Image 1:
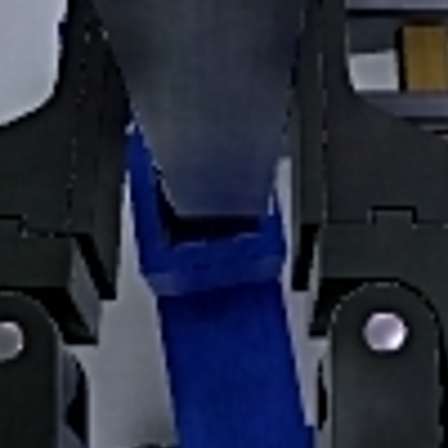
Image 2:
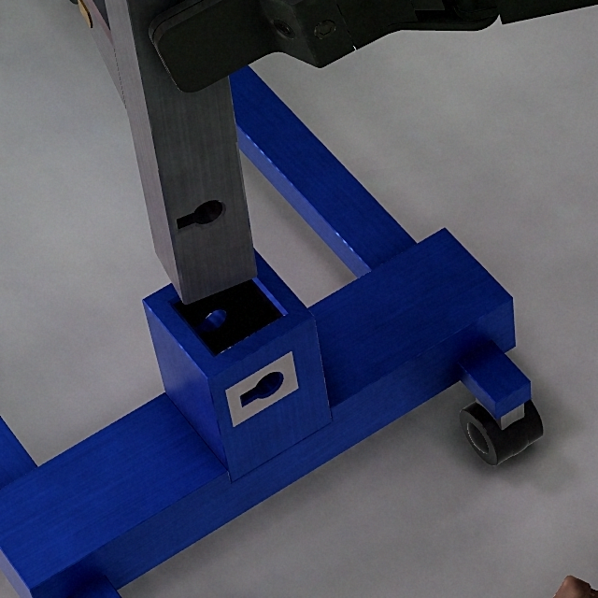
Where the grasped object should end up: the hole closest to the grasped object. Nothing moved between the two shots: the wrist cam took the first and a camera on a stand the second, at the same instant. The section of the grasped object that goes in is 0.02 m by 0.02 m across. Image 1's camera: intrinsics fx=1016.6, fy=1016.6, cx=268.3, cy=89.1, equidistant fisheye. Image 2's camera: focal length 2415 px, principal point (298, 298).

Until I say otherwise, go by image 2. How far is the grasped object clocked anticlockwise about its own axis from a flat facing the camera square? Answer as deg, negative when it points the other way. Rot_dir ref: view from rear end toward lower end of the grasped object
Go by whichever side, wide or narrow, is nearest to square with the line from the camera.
15
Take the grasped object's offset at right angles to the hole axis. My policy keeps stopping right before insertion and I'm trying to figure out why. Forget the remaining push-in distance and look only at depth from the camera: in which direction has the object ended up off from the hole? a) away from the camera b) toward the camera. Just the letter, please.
a
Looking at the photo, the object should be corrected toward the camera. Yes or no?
Yes
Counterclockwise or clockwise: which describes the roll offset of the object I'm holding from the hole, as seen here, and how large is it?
Clockwise, 9°.
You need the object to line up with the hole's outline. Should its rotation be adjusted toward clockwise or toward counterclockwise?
It should be adjusted toward counterclockwise.
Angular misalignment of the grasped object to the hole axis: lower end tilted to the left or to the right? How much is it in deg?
1° left
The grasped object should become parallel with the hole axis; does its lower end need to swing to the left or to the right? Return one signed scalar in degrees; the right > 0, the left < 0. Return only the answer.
1
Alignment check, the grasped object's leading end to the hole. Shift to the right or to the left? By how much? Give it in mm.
2.9 mm right
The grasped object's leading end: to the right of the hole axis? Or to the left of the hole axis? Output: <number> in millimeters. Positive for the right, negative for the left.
-2.9
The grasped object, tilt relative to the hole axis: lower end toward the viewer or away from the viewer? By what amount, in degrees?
0°
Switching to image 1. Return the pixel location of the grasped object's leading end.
(222, 169)
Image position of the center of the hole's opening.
(203, 192)
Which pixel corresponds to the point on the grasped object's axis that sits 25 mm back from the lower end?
(220, 139)
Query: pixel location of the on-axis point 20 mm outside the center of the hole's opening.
(199, 170)
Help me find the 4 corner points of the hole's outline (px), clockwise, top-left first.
(148, 153), (243, 138), (259, 233), (161, 248)
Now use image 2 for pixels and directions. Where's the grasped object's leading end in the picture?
(206, 265)
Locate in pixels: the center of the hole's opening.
(227, 307)
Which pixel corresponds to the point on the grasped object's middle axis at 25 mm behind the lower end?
(195, 199)
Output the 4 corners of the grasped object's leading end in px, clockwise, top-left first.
(154, 252), (227, 223), (259, 278), (184, 307)
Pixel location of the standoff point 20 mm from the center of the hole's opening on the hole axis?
(216, 257)
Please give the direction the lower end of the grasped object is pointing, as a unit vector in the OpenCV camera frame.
[0.08, 0.62, 0.78]
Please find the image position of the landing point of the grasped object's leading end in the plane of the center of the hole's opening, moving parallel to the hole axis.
(213, 298)
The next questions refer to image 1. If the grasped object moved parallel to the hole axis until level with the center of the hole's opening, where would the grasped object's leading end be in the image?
(223, 184)
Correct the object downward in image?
Yes
